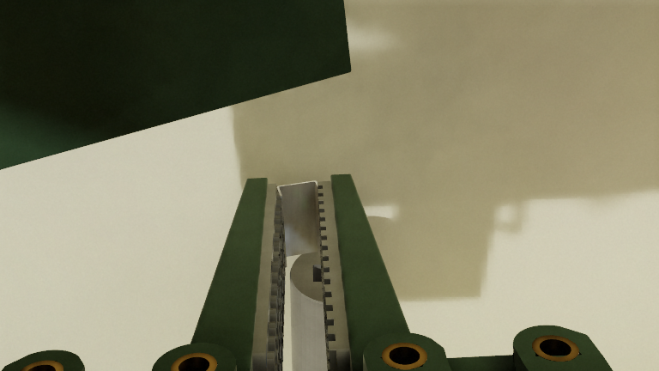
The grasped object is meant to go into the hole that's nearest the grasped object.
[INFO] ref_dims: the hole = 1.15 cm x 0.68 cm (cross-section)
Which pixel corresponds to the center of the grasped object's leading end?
(302, 258)
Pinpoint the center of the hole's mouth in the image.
(335, 272)
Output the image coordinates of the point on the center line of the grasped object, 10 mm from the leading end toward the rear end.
(300, 223)
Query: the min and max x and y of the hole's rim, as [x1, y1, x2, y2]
[312, 263, 358, 281]
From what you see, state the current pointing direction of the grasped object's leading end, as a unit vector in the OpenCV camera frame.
[0.03, 0.87, 0.50]
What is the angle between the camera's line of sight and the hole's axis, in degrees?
49.3
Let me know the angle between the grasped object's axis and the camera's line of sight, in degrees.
54.6
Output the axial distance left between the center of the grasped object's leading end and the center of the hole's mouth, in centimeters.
1.3
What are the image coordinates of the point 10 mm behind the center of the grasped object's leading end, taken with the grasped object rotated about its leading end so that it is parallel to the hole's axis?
(302, 225)
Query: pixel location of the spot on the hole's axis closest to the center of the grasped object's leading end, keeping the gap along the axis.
(336, 231)
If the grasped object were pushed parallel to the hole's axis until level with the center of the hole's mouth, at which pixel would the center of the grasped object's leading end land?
(302, 300)
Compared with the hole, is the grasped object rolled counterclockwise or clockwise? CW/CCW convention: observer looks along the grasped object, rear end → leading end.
Counterclockwise
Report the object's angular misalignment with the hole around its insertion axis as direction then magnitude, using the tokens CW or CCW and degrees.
CCW 12.0
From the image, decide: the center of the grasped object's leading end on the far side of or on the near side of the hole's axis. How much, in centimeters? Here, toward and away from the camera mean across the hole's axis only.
1.1 cm to the near side
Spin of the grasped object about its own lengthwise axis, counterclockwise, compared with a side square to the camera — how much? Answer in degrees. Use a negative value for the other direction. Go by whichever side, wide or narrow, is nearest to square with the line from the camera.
10.5
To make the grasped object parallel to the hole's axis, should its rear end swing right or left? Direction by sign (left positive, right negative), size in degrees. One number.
-2.1
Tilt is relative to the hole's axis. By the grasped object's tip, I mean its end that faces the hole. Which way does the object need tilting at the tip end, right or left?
Left
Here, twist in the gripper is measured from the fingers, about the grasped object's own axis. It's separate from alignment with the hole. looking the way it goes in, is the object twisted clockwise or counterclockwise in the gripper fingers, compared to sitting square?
counterclockwise
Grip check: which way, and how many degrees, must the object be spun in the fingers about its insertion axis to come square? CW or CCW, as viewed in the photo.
CW 11.5°
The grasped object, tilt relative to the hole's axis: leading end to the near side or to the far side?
Near side
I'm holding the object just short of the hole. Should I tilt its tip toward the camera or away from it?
Away from the camera.
